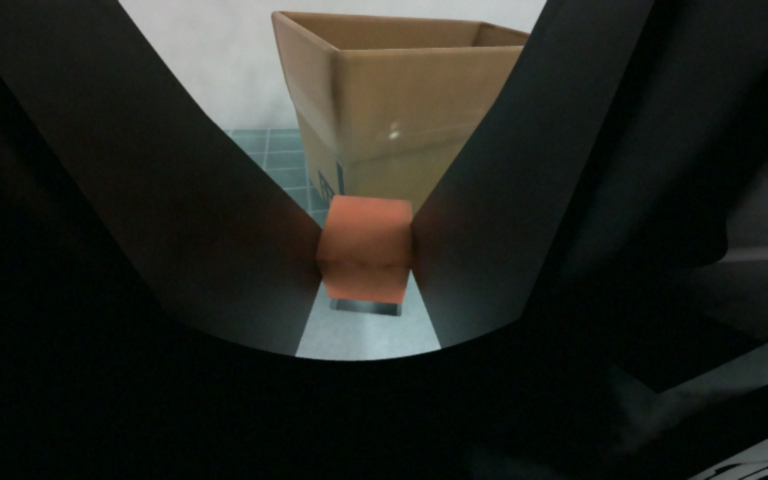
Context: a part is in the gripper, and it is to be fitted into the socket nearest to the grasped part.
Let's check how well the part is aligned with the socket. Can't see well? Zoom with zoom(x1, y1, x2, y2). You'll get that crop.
zoom(320, 190, 480, 350)
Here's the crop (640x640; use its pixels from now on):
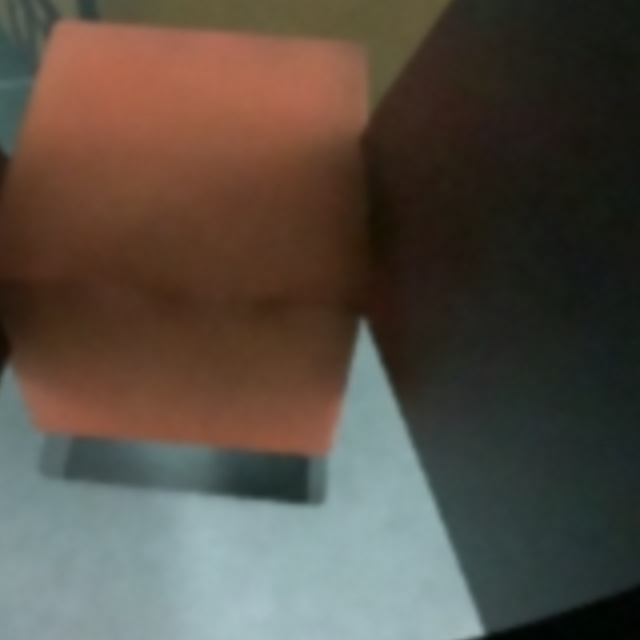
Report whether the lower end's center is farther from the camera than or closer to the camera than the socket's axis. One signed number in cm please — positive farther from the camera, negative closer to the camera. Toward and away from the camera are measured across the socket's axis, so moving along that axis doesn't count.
-0.02
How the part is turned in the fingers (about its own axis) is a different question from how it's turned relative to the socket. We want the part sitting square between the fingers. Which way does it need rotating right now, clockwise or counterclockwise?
It needs rotating counterclockwise, by 8°.
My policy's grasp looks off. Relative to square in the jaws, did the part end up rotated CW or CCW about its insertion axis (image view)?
CW
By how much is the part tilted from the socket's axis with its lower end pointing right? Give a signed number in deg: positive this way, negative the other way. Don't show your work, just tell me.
3
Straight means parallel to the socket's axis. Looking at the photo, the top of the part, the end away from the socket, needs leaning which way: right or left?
right
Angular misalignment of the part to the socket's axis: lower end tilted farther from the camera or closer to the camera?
farther
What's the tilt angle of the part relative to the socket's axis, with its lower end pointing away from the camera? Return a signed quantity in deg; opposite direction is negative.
3
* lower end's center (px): (198, 317)
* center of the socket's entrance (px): (197, 365)
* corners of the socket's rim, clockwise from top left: (91, 247), (331, 273), (326, 507), (35, 476)
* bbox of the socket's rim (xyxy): [35, 247, 331, 507]
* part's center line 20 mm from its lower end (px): (194, 228)
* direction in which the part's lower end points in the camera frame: [-0.03, 0.60, 0.80]
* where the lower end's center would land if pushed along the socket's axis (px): (195, 366)
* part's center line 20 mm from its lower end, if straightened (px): (204, 220)
